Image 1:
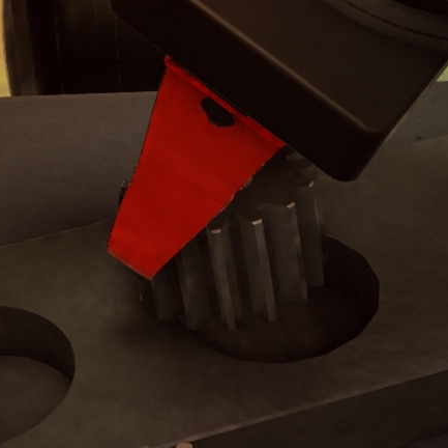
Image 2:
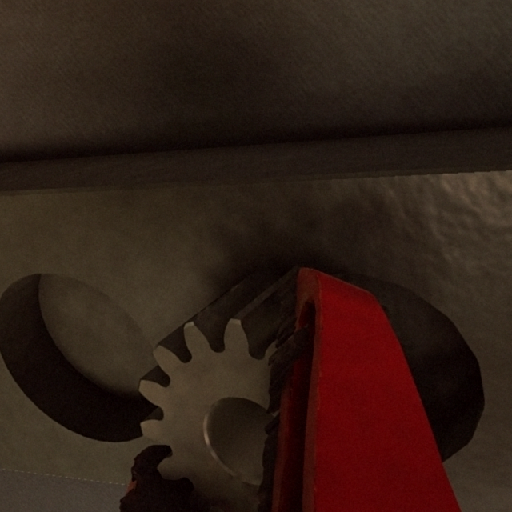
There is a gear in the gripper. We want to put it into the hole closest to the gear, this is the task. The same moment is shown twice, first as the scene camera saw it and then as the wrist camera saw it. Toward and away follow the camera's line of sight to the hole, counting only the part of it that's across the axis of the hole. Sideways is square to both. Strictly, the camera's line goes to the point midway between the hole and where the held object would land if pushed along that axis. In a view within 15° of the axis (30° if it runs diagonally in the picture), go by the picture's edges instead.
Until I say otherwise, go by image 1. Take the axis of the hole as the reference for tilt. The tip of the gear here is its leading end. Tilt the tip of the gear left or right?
Left

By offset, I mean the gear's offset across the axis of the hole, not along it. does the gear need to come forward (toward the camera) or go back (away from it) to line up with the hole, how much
forward, 2 mm

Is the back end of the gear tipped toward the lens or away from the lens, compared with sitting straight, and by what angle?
Away from the lens, 6°

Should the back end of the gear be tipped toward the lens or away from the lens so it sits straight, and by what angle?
Toward the lens, 6°

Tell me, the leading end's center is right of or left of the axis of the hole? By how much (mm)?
9 mm left

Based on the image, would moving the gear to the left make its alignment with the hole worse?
Yes

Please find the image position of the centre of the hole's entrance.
(277, 293)

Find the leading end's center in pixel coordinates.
(233, 275)

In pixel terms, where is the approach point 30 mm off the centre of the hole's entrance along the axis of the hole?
(270, 184)

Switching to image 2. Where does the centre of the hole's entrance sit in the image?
(366, 377)

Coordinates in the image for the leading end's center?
(312, 366)

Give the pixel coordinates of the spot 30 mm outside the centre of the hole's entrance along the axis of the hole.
(305, 490)

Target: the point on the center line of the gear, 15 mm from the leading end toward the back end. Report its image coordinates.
(275, 408)

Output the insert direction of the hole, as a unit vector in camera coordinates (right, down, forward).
[0.34, -0.40, 0.85]

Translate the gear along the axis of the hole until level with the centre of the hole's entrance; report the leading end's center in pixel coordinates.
(320, 354)

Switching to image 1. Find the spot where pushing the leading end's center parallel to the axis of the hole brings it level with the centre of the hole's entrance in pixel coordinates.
(235, 290)
